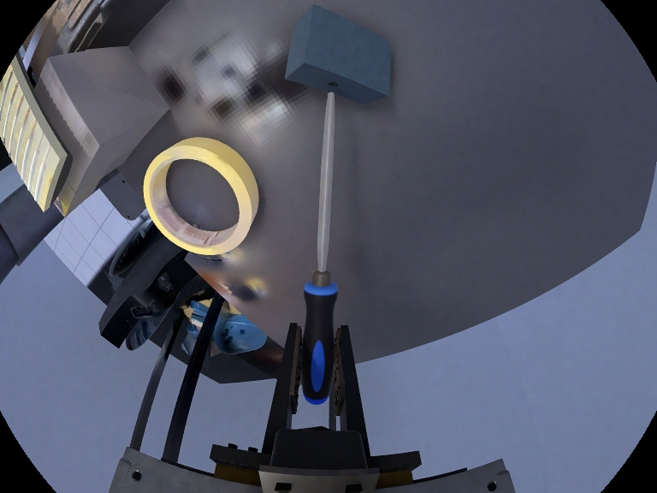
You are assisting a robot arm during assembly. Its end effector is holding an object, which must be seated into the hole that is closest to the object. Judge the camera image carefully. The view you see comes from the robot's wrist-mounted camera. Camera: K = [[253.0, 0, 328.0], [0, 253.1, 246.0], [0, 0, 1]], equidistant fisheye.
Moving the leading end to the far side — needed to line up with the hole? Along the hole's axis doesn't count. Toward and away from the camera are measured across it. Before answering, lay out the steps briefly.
Leading end at (331, 93), hole at (333, 84)
Gap along the axis ≈ 6.6 mm
Pushed straight in, it lands at (332, 82)
Its miss has a component of 1.7 px to the near side
Scale that way ≈ 0.79 px/mm
Offset = 1.7 / 0.79 = 2.2 mm
Answer: yes
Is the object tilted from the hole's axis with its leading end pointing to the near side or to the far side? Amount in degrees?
0 degrees
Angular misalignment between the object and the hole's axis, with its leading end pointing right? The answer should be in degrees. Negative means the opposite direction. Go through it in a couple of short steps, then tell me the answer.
Leading end at (331, 93)
50 mm back along its center line: (325, 186)
If it were straight, that would be at (321, 186)
The difference has a component of 4.1 px right
At about 2.02 px/mm, that's 4.1 / 2.02 = 2.0 mm
Its back end leans asin(2.0 / 50) = 2° that way, so its leading end points left
Answer: -2
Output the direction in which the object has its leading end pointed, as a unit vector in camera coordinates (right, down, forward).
[0.05, -0.98, -0.19]
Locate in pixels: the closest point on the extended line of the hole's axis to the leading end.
(332, 95)
